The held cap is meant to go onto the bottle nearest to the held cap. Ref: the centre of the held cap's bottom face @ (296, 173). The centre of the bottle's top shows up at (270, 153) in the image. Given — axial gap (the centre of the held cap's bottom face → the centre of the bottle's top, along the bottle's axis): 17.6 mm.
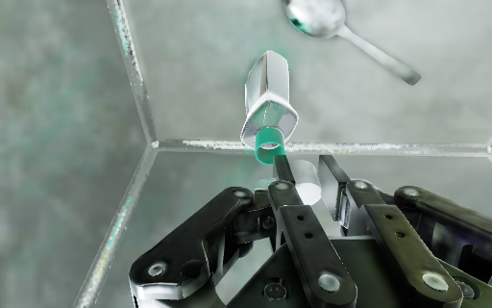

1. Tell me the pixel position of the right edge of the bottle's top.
(285, 152)
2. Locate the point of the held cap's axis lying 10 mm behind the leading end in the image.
(300, 185)
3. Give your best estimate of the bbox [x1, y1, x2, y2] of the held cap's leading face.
[278, 159, 315, 185]
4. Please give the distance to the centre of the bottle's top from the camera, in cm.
19.2 cm
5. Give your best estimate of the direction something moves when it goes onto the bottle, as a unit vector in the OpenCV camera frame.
[0.03, -0.65, 0.76]
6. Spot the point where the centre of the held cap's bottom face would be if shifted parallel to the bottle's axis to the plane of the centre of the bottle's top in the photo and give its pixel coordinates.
(294, 154)
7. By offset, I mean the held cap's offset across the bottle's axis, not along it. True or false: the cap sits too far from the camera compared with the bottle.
True
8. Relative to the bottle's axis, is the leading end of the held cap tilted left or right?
left
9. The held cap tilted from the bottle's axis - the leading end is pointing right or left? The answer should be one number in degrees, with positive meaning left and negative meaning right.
4
